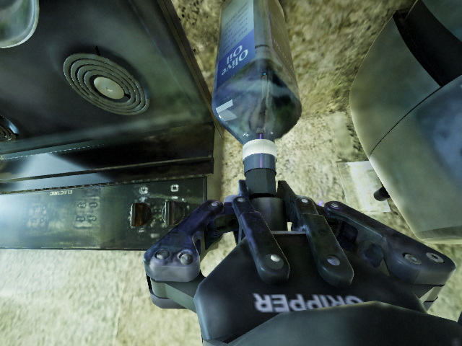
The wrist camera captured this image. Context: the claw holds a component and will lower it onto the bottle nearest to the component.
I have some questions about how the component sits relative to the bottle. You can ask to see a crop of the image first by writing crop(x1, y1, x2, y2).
crop(220, 160, 320, 260)
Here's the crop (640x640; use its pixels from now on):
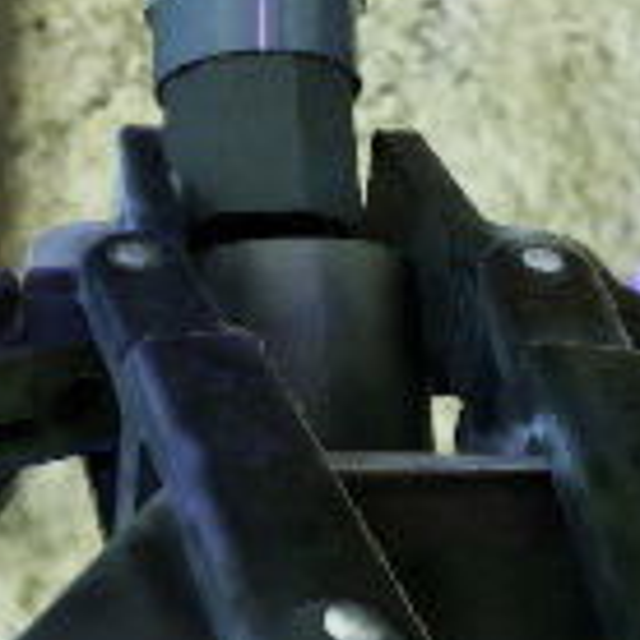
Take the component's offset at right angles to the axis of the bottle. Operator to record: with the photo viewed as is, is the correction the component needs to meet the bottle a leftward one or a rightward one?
Leftward
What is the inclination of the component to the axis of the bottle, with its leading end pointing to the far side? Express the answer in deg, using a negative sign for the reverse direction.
0
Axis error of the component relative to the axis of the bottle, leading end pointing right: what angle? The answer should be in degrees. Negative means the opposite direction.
0
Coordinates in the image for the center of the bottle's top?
(264, 240)
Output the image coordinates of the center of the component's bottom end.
(291, 272)
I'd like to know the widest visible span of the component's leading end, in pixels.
248
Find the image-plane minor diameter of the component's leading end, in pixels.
65
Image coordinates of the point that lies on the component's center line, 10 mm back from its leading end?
(295, 348)
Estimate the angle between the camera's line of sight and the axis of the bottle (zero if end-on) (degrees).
73
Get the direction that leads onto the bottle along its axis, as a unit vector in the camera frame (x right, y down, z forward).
[0.02, -0.91, 0.42]
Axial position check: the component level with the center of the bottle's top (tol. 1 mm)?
No
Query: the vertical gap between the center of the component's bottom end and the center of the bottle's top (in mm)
3.5
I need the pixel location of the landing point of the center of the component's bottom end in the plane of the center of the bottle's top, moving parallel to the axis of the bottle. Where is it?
(289, 247)
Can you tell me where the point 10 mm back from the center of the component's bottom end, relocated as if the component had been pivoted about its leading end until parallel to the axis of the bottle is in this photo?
(296, 348)
